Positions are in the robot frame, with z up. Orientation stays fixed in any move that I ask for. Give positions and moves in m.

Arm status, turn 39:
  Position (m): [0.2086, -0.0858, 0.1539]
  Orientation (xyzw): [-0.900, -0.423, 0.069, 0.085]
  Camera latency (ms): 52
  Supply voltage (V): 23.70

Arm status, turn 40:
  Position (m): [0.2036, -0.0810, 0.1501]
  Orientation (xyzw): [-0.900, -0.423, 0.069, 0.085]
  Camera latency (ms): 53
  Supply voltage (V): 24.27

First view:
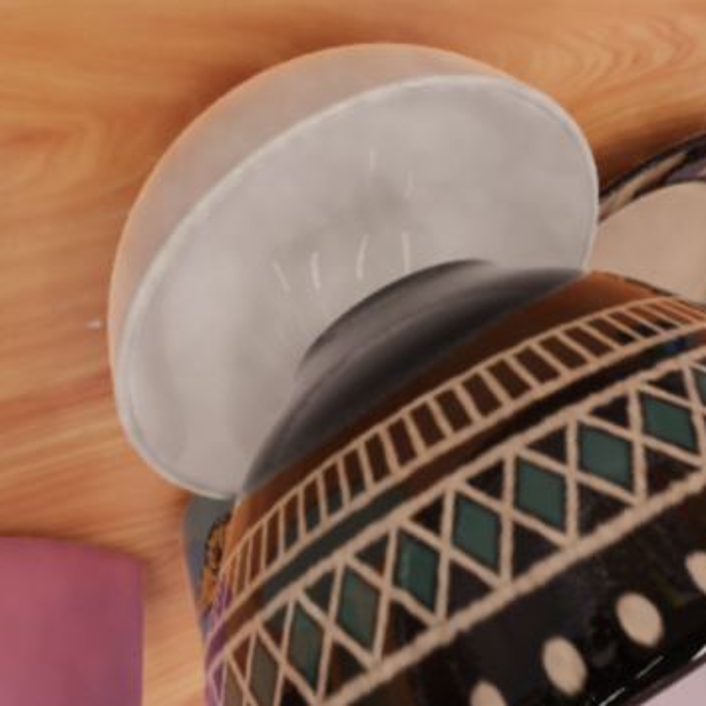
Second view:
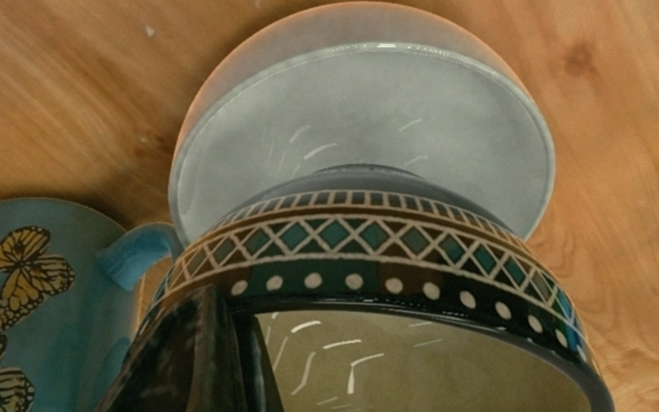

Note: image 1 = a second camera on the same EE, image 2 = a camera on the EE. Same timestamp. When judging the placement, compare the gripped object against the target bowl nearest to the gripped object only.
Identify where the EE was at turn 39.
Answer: [0.2086, -0.0858, 0.1539]
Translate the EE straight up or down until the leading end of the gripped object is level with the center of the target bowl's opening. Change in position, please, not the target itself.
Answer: [0.0000, 0.0000, -0.0065]
